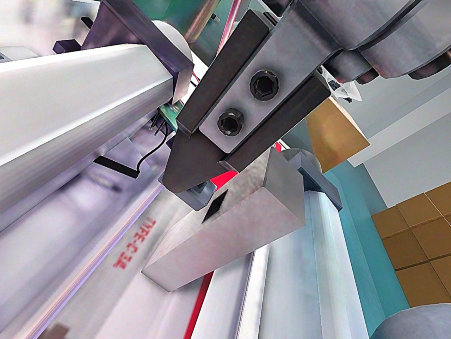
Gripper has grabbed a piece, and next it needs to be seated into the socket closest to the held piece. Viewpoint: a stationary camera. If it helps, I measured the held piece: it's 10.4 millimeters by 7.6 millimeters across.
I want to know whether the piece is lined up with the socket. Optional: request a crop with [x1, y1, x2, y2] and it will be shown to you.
[170, 140, 270, 240]
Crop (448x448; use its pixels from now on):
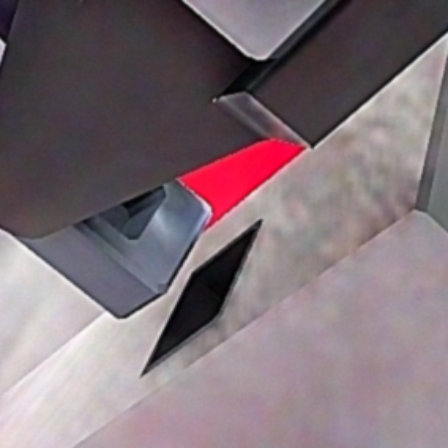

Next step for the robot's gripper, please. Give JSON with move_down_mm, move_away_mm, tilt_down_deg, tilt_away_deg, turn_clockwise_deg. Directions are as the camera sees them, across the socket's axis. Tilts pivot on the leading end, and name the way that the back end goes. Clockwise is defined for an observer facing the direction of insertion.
{"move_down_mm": 0.0, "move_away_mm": -0.3, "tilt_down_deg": -1, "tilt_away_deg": 0, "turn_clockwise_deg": -13}

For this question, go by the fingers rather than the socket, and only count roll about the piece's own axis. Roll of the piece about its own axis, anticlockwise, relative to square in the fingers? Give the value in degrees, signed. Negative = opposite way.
-11

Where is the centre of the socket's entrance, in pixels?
(204, 293)

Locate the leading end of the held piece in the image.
(171, 265)

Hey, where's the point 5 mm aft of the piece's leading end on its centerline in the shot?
(127, 229)

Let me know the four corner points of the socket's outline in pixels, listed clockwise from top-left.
(193, 275), (257, 224), (217, 316), (148, 367)

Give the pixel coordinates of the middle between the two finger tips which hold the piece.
(11, 194)

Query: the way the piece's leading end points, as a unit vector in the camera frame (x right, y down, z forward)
[0.74, 0.64, 0.19]

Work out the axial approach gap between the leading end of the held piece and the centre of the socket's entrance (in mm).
3.9 mm

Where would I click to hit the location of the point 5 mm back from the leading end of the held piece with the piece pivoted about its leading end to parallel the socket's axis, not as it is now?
(128, 228)

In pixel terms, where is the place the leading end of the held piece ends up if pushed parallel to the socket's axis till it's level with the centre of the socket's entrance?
(203, 293)
